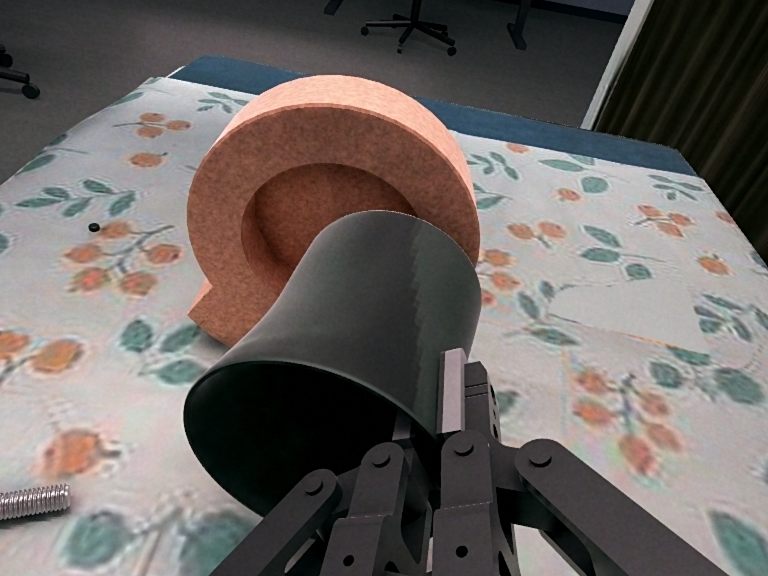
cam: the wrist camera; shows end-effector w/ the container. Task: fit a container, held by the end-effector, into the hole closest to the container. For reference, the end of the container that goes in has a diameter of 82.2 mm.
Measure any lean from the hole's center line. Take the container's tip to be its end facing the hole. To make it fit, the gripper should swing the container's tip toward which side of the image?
Left

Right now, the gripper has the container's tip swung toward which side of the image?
Right

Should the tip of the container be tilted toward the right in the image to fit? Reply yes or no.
no

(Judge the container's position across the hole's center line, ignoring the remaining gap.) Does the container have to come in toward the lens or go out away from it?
in

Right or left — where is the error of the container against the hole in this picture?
Right
